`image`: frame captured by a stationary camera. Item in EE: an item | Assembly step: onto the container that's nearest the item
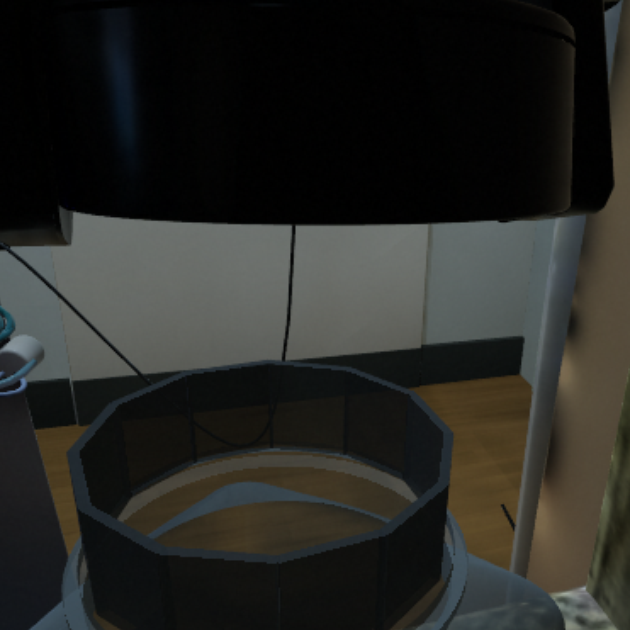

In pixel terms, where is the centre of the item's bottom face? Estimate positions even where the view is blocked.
(328, 203)
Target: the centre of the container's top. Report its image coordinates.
(273, 442)
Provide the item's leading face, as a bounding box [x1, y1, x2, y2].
[59, 190, 568, 226]
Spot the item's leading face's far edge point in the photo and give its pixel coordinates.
(323, 190)
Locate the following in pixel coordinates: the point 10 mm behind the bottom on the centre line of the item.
(324, 111)
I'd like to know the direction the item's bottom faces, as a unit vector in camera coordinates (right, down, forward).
[-0.02, 0.96, 0.29]
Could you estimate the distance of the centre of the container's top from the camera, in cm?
11.3 cm
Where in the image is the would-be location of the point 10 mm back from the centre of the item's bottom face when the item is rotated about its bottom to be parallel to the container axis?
(329, 112)
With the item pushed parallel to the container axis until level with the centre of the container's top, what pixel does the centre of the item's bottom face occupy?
(327, 448)
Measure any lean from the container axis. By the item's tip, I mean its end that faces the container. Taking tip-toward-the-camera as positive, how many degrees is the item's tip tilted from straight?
12 degrees
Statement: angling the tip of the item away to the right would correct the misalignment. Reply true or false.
false
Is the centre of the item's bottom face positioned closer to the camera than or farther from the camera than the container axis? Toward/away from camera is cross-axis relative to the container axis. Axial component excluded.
Closer
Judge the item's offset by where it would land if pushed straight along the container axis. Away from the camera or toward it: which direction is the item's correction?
Away from the camera.
